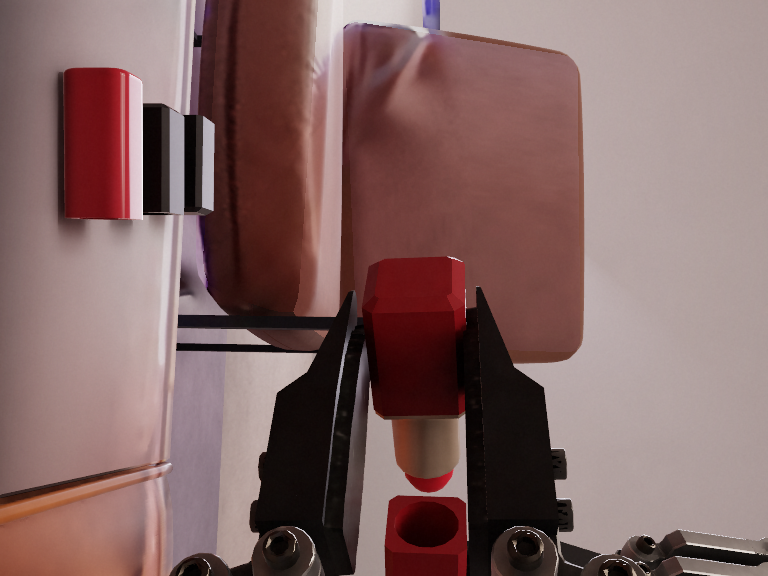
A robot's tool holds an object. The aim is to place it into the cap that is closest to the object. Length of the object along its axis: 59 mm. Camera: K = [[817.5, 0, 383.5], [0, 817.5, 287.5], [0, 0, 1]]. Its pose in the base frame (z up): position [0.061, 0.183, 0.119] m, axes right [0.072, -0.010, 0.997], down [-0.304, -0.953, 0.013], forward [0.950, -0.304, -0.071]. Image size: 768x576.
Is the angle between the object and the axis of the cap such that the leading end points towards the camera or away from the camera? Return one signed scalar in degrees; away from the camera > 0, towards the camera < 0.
5.0
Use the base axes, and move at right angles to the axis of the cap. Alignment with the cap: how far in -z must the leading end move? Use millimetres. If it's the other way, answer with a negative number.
1
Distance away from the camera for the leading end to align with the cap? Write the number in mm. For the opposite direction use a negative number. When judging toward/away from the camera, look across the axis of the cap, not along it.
4
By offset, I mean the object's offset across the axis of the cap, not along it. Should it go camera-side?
No.
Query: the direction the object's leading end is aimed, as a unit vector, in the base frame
[0.25, -0.97, 0.06]
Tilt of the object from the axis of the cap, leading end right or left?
right
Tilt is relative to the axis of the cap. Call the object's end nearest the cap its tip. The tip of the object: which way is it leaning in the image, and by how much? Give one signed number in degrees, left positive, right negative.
-3.3°
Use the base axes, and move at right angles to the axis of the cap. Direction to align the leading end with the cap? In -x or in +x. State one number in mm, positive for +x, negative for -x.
4
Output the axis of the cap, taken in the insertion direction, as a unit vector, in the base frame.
[0.17, -0.99, 0.00]
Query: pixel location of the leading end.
[429, 483]
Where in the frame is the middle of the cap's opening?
[426, 523]
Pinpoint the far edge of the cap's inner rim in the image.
[426, 501]
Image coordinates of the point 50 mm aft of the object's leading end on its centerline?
[417, 313]
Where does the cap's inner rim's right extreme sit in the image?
[459, 524]
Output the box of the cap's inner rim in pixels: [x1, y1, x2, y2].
[394, 501, 458, 547]
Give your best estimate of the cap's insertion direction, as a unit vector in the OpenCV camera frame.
[0.02, 0.89, 0.46]
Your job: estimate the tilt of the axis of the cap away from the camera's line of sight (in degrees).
46.6°
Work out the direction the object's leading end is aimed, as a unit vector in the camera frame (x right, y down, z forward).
[0.08, 0.84, 0.53]
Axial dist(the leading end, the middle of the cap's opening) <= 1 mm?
no
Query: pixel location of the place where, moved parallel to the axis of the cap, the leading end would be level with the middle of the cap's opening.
[429, 536]
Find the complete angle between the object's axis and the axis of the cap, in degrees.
5.9°
